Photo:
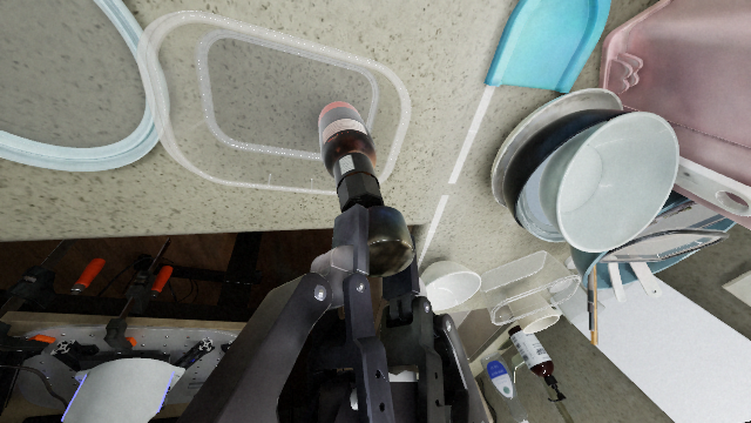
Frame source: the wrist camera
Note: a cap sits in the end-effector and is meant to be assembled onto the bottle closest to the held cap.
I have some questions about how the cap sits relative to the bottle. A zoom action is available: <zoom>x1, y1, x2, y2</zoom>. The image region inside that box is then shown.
<zoom>280, 160, 410, 290</zoom>
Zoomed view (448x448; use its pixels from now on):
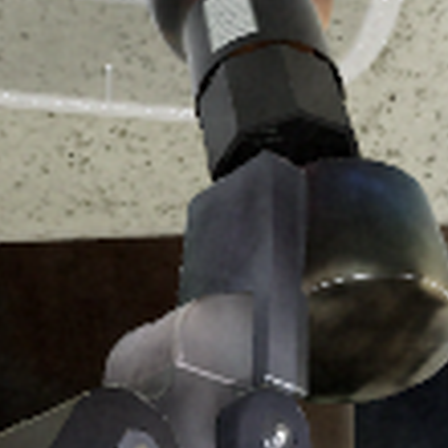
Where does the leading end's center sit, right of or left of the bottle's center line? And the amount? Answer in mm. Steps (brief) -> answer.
Leading end at (334, 228), bottle at (290, 174)
Gap along the axis ≈ 11.9 mm
Pushed straight on, it lands at (320, 183)
Its miss has a component of 26.0 px right
Scale that way ≈ 5.57 px/mm
Offset = 26.0 / 5.57 = 4.7 mm
Answer: right, 4.7 mm
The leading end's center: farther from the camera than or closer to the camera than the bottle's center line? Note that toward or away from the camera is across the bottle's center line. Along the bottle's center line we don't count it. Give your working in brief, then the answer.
Leading end at (334, 228), bottle at (290, 174)
Gap along the axis ≈ 11.9 mm
Pushed straight on, it lands at (320, 183)
Its miss has a component of 17.3 px farther from the camera
Scale that way ≈ 4.1 px/mm
Offset = 17.3 / 4.1 = 4.2 mm
Answer: farther
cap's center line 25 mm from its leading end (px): (363, 348)
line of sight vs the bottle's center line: 41°
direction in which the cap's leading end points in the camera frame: [-0.17, -0.68, 0.71]
